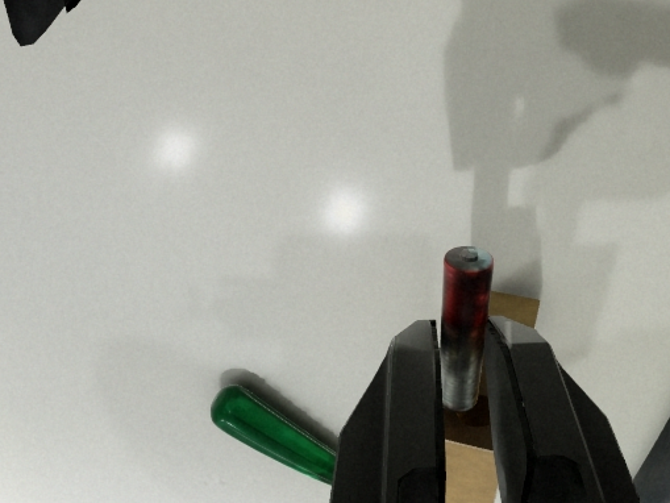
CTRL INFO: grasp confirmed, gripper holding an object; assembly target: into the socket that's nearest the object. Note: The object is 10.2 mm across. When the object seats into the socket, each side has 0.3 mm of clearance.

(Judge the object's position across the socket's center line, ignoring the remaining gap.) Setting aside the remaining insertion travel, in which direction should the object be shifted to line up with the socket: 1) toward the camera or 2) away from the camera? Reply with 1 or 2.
1
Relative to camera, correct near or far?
Near
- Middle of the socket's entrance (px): [477, 410]
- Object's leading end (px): [457, 399]
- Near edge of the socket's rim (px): [475, 427]
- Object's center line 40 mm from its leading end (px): [468, 271]
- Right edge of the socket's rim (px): [498, 412]
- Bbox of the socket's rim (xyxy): [456, 394, 498, 426]
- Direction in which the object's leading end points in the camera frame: [-0.03, 0.84, 0.55]
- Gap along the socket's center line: 1.3 mm
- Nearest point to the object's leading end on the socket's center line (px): [477, 407]
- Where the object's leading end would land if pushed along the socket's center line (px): [457, 402]
